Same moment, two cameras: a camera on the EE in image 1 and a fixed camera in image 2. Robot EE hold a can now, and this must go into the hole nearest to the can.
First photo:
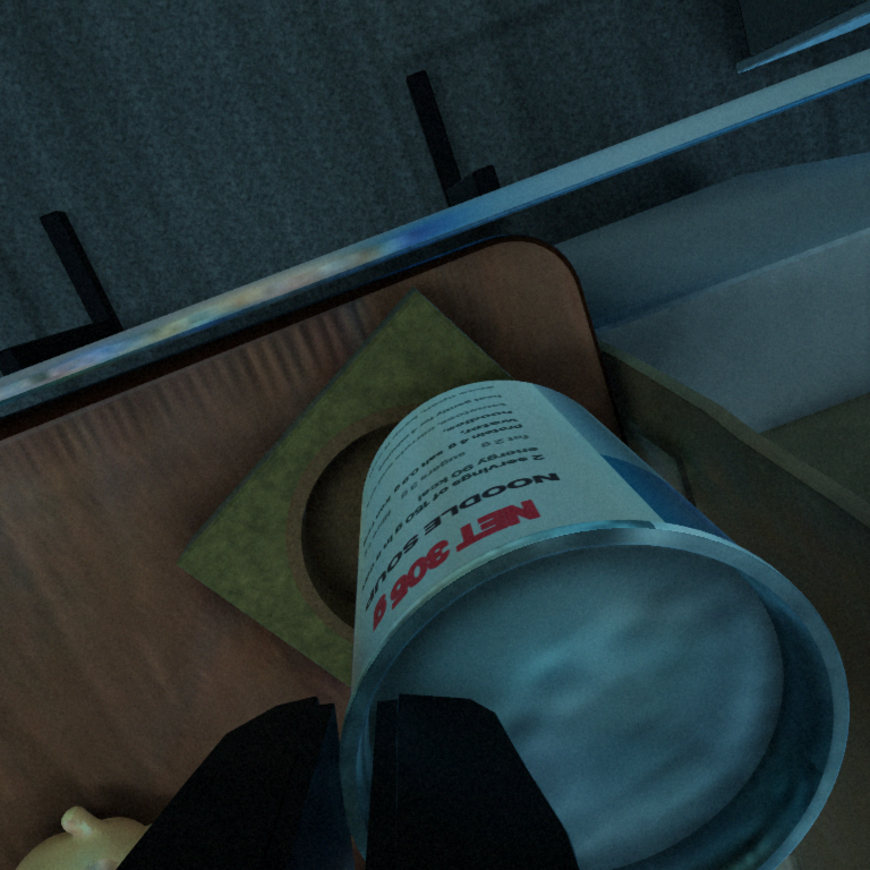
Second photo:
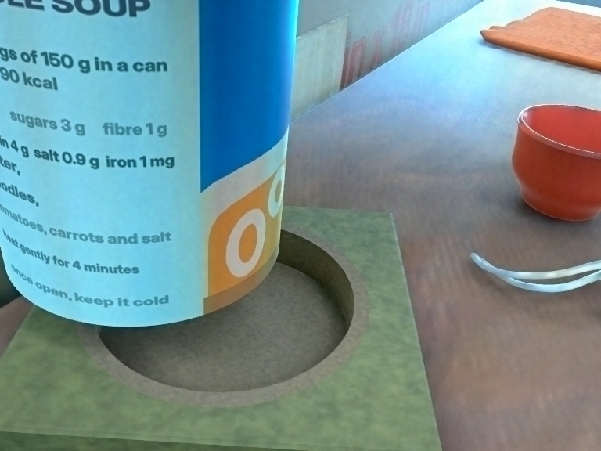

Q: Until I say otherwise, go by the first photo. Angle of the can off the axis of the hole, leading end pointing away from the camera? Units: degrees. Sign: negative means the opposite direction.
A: -1.2
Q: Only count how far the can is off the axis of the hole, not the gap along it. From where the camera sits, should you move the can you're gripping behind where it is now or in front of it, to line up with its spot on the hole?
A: Behind
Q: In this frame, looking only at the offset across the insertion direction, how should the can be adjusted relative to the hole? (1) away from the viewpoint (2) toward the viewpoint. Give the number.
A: 1
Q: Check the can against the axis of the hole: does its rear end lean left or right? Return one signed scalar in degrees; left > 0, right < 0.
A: 0.5
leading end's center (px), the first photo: [495, 510]
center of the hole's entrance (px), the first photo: [427, 538]
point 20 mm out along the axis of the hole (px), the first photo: [433, 575]
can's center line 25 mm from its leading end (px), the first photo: [516, 561]
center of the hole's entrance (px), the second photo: [227, 291]
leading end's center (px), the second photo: [149, 238]
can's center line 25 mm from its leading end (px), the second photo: [142, 142]
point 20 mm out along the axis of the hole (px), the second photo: [226, 222]
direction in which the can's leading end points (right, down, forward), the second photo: [-0.08, 0.84, 0.53]
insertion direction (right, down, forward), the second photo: [-0.07, 0.84, 0.54]
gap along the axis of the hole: 11.9 mm
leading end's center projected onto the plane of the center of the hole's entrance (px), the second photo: [152, 277]
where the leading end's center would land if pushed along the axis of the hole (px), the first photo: [487, 492]
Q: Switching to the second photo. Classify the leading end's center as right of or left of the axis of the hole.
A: left
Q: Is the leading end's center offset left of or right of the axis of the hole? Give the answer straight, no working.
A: left
